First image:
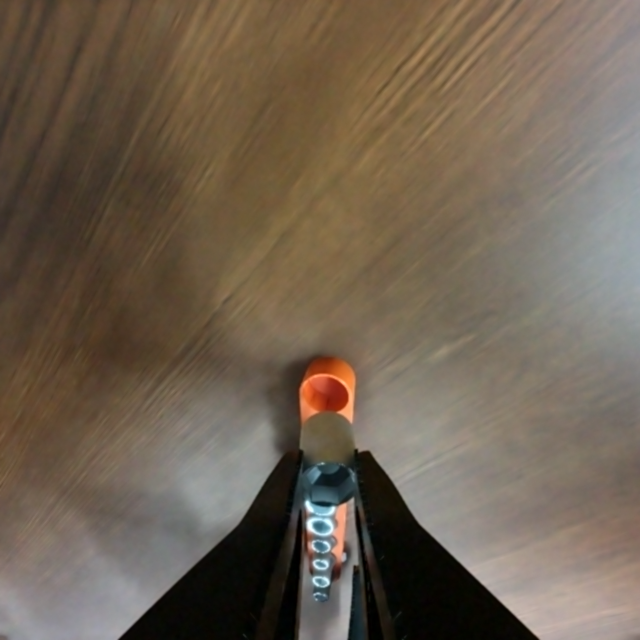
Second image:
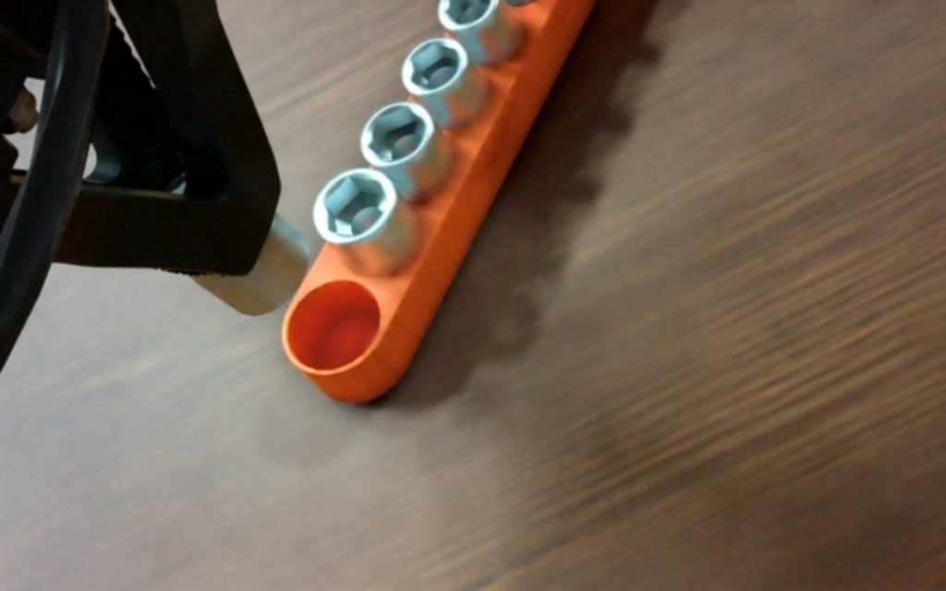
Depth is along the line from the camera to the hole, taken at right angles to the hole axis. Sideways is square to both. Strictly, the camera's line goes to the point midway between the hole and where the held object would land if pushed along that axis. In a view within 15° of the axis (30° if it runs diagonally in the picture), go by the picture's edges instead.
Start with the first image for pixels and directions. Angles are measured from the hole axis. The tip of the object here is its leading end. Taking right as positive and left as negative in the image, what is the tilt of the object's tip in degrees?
-9°

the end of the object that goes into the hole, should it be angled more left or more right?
right

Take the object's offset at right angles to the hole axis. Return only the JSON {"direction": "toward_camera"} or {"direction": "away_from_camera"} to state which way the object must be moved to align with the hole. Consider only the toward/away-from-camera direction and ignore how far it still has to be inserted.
{"direction": "away_from_camera"}

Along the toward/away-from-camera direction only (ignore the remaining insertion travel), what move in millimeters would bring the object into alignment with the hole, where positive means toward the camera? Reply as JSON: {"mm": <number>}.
{"mm": -1.1}

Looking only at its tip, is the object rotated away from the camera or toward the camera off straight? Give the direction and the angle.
Away from the camera, 7°

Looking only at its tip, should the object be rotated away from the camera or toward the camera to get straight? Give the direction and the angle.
Toward the camera, 7°

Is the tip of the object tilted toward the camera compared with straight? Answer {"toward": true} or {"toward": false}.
{"toward": false}

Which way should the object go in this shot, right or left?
It should go left.

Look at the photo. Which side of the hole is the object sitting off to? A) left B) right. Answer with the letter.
B

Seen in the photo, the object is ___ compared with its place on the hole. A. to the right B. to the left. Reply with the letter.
A
